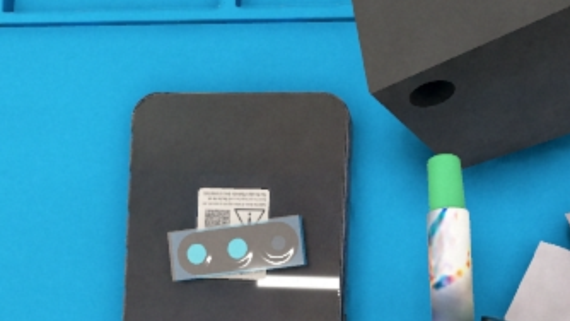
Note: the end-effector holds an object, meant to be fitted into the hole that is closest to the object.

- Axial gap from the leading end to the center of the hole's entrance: 15.6 mm
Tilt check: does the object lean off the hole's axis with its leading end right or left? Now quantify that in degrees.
8 deg right
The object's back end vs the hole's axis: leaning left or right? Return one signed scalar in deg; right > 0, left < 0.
-8
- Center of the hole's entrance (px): (432, 94)
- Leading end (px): (443, 158)
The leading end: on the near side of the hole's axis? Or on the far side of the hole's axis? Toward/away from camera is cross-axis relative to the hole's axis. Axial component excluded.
Near side
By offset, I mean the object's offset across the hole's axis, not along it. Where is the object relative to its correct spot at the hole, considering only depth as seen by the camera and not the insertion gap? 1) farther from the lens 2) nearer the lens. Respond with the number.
2
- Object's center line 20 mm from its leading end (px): (447, 249)
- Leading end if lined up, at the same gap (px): (444, 161)
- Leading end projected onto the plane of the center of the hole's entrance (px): (430, 90)
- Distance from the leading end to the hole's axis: 1.8 mm
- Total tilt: 8 deg
